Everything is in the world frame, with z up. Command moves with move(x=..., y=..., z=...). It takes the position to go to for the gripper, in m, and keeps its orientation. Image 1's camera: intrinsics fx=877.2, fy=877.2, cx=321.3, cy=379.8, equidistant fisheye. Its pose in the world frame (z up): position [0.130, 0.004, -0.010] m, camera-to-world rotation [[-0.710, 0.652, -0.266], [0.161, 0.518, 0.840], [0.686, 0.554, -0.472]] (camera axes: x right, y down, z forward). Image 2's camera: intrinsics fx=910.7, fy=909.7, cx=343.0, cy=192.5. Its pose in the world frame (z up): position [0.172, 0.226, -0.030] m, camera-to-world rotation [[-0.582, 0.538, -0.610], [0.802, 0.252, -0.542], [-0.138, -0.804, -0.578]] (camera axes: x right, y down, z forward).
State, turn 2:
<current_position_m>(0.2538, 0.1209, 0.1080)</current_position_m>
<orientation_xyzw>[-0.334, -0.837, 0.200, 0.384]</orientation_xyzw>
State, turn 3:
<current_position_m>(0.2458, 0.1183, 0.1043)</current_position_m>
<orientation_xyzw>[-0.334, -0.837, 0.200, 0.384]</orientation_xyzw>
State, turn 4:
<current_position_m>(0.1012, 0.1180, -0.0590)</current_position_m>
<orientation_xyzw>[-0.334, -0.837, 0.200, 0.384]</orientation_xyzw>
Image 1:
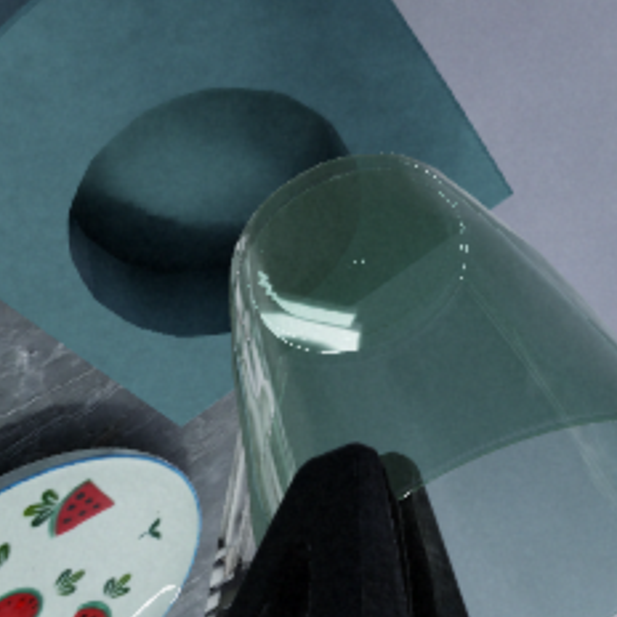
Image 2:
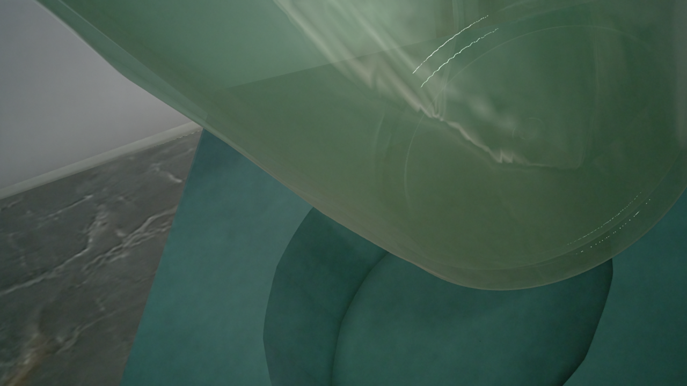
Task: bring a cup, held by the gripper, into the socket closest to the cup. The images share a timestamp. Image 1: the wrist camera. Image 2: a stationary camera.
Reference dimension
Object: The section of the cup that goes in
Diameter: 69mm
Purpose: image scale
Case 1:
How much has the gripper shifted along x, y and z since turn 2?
(-0.1526, -0.0029, -0.1670)
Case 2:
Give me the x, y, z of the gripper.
(0.1012, 0.1180, -0.0590)
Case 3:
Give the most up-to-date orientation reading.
[-0.334, -0.837, 0.200, 0.384]
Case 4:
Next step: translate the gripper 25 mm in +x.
move(x=0.1262, y=0.1180, z=-0.0590)
